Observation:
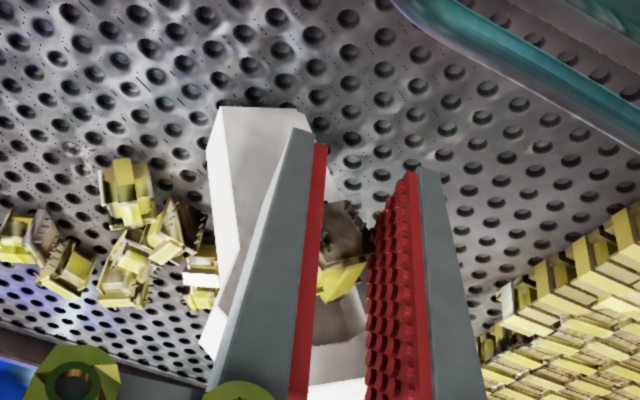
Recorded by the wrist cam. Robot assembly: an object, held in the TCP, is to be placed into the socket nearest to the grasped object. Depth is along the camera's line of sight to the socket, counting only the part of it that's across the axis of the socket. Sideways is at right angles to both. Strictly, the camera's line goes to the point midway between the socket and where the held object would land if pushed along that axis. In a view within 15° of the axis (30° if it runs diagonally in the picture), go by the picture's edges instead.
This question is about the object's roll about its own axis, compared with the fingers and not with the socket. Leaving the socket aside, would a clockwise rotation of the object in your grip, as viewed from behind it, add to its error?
No
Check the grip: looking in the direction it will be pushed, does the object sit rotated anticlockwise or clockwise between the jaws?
It sits rotated anticlockwise between the jaws.
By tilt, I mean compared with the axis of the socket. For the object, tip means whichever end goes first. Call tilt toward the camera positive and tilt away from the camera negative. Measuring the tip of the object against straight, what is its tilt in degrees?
+8°
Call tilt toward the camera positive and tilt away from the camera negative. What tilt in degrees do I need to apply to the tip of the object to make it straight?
-8°
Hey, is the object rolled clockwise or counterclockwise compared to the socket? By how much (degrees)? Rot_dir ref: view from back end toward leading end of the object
11° counterclockwise
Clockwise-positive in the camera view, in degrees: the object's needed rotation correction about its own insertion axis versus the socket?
11°
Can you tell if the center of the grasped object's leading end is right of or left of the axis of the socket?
Left
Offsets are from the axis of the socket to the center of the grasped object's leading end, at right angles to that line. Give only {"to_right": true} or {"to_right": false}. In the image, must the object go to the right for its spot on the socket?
{"to_right": true}
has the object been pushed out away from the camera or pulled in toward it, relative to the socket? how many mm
pushed out away from the camera, 2.9 mm
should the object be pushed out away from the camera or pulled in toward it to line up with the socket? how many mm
pulled in toward the camera, 2.9 mm
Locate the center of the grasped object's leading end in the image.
[316, 270]
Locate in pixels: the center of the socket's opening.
[317, 296]
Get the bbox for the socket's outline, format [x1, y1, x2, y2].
[266, 251, 367, 345]
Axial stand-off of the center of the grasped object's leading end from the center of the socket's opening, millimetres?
3.7 mm
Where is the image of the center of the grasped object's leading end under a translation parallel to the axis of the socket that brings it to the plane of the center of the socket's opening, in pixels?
[310, 278]
